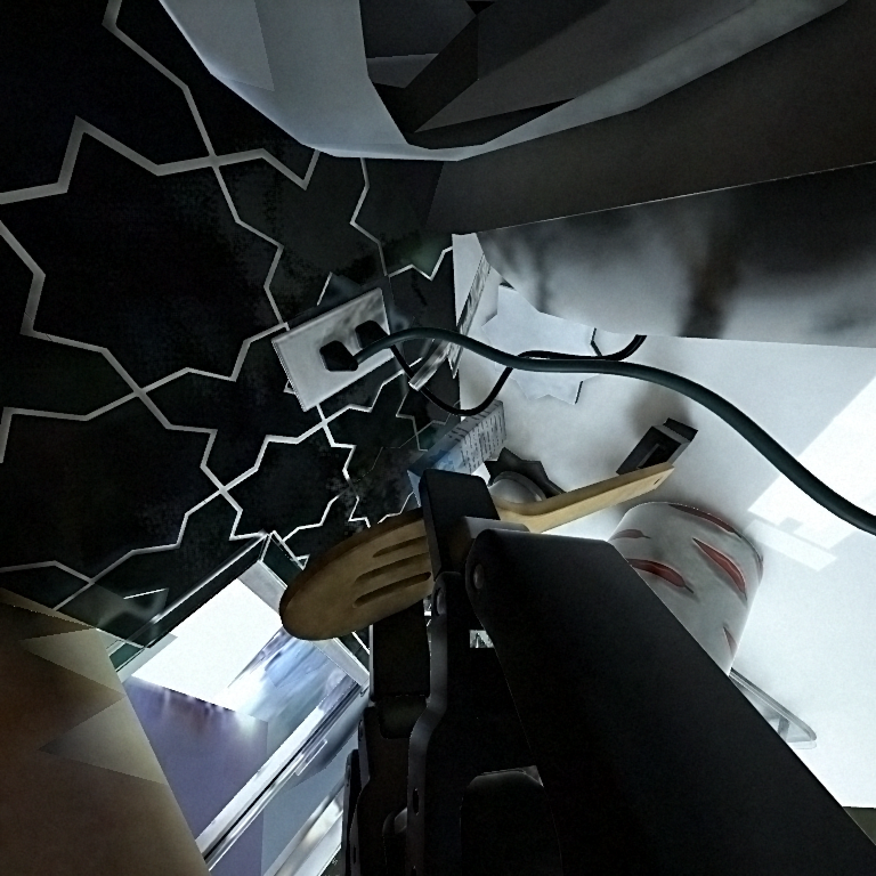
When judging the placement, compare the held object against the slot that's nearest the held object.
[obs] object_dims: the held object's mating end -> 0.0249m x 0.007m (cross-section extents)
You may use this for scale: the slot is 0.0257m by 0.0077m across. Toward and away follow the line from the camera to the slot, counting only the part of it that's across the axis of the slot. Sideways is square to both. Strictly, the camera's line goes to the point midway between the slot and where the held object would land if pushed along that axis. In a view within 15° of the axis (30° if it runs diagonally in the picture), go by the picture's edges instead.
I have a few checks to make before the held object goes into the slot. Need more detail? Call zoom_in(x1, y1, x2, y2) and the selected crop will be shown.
zoom_in(580, 410, 700, 530)
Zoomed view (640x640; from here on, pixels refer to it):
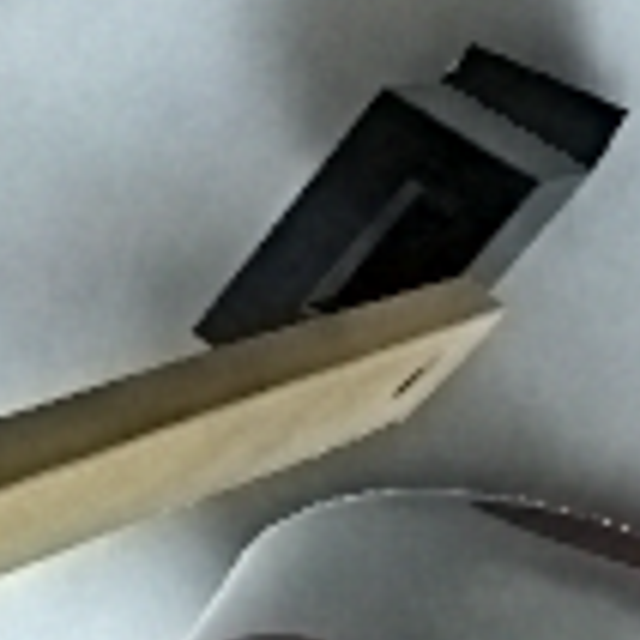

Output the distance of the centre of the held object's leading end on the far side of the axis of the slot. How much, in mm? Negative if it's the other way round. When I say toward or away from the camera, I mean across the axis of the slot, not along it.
-3.7

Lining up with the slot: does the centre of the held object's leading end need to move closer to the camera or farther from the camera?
farther

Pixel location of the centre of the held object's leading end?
(442, 346)

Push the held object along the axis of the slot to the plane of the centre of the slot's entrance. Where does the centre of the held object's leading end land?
(450, 343)

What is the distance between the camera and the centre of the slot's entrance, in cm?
35.2 cm

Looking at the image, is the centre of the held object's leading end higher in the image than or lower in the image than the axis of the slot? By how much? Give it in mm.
lower, 16.0 mm

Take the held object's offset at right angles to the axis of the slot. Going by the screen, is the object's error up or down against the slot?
The error is down on the screen.

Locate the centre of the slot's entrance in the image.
(379, 256)

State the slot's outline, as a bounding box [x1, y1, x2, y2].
[307, 178, 455, 333]

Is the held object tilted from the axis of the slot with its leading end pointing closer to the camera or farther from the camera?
closer

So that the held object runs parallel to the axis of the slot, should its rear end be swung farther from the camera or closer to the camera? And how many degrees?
closer, 3 deg

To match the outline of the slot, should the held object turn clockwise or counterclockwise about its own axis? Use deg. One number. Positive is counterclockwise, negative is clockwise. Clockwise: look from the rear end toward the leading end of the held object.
2

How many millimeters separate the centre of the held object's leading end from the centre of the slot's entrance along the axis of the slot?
Unclear at this size: probably 0 to 18 mm. A closer look would help.
